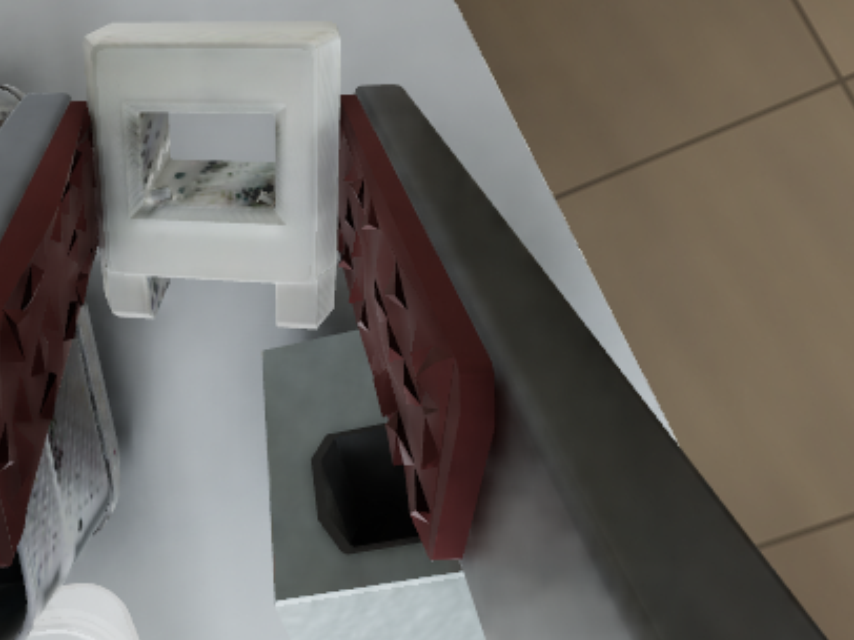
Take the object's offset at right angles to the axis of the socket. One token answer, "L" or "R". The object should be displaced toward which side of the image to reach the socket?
R
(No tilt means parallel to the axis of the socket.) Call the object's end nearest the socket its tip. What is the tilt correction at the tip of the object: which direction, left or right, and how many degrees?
Right, 17°
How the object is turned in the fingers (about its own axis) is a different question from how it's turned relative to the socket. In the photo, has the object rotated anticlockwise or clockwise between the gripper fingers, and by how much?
It has rotated 9° clockwise between the fingers.
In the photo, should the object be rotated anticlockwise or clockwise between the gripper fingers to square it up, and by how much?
It should be rotated 9° anticlockwise between the fingers.
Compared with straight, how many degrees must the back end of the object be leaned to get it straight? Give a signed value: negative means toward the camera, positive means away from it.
-8°
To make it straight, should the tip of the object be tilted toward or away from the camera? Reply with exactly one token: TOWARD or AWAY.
AWAY
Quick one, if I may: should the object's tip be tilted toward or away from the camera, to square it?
Away
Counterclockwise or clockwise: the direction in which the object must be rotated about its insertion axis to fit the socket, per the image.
counterclockwise
